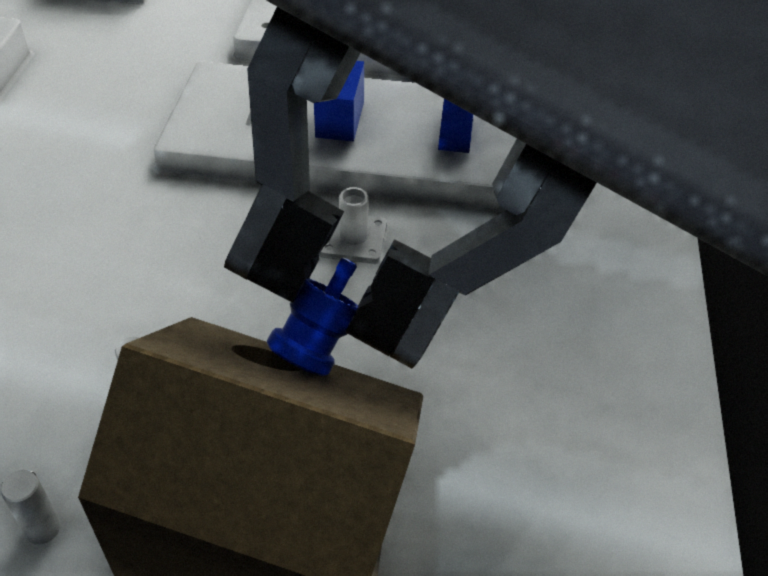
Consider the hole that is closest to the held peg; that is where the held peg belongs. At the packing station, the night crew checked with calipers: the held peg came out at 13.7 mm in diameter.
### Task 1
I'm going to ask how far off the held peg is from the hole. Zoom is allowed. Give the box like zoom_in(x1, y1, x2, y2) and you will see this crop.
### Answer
zoom_in(180, 230, 430, 480)
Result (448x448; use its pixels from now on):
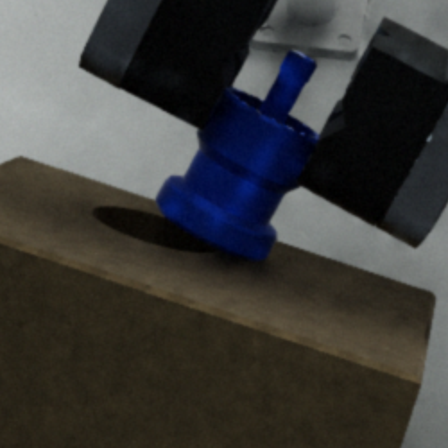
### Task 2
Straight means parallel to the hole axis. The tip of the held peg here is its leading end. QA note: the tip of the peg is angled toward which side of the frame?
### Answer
Left
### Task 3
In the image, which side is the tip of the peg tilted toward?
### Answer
Left
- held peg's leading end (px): (209, 231)
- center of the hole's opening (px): (156, 229)
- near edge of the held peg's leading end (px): (206, 244)
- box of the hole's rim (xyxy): [92, 206, 219, 253]
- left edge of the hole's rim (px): (92, 210)
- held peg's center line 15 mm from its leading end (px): (275, 109)
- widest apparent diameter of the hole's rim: 133 px
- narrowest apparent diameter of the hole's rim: 29 px
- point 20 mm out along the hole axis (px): (210, 53)
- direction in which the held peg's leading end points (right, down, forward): [-0.48, 0.87, 0.08]
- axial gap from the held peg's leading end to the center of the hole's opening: 1.6 mm
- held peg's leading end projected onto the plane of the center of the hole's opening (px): (205, 244)
